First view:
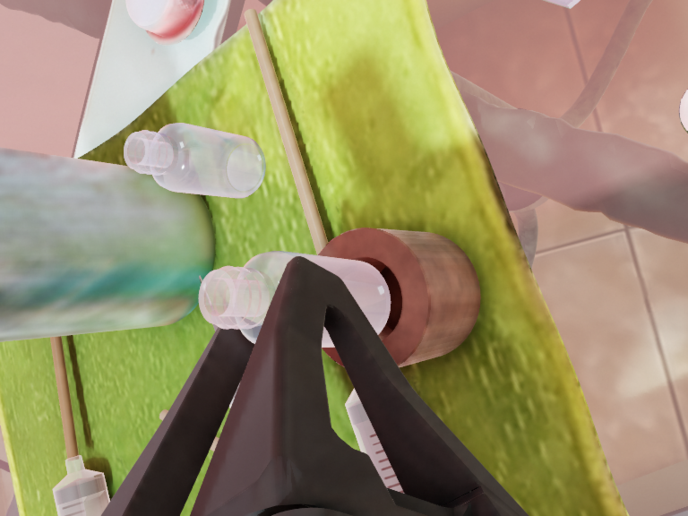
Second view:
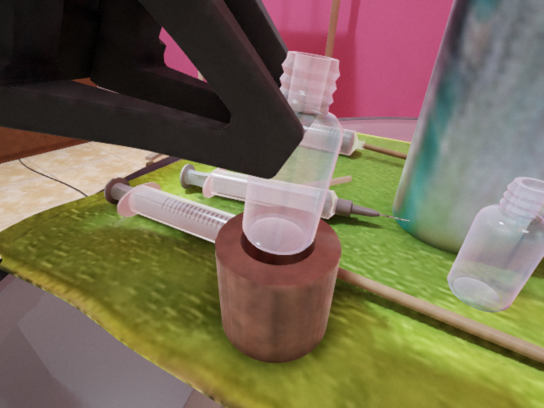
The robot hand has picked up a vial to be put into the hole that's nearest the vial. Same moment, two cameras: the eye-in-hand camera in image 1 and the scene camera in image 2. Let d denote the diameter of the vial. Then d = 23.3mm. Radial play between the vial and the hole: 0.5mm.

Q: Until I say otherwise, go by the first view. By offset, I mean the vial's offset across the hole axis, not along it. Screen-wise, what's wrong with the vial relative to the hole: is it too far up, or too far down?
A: It's too far down on the screen.
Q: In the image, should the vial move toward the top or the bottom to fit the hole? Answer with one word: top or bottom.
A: top
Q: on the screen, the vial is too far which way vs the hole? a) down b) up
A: a
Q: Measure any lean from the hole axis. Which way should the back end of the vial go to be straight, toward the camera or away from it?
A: Toward the camera, by 4.8°.
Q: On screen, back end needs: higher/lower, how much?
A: Lower, 5.1°
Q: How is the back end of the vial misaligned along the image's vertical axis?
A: Tilted up
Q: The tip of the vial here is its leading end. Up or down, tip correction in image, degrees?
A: Up 5.1°
